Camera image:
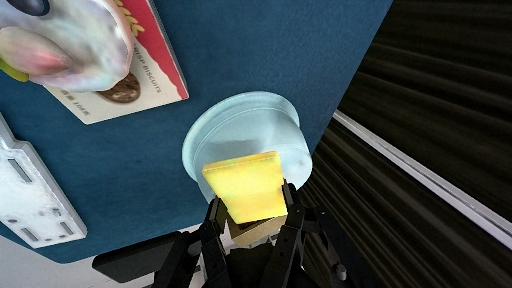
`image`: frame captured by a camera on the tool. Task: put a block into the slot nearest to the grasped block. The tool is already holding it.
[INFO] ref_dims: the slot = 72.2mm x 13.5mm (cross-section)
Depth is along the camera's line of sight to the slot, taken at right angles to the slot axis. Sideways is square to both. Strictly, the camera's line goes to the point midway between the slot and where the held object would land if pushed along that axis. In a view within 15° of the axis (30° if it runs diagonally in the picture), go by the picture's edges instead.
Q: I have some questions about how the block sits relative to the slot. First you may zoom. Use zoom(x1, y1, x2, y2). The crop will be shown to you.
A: zoom(200, 130, 340, 270)
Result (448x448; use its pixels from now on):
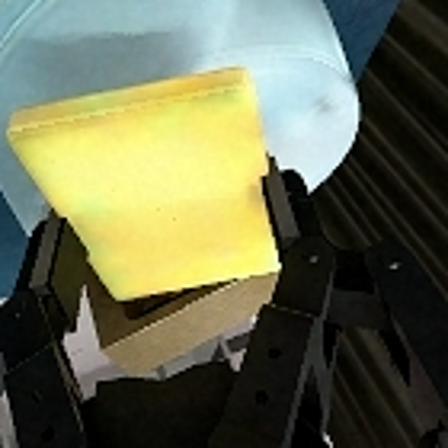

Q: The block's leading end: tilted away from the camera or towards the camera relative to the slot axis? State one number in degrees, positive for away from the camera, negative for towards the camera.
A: -7

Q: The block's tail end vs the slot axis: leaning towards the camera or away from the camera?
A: away

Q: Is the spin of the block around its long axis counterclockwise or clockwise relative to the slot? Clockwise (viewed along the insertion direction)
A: clockwise

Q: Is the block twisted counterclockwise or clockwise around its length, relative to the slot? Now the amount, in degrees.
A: clockwise, 16 degrees

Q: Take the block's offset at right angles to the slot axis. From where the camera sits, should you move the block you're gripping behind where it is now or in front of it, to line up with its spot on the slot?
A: Behind

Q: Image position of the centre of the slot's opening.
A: (202, 267)

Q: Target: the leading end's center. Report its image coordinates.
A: (197, 274)

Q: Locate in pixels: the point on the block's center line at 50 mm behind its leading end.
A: (170, 205)

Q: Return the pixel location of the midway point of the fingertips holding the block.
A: (169, 199)

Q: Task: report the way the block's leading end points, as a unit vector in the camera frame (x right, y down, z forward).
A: [0.21, 0.75, 0.62]

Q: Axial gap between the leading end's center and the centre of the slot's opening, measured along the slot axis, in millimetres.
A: Hard to tell at this size: about 0 to 11 mm. A closer look would help.

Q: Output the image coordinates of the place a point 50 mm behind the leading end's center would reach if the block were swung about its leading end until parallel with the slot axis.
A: (173, 223)

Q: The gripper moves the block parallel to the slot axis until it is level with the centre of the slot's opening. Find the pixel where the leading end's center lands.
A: (198, 276)
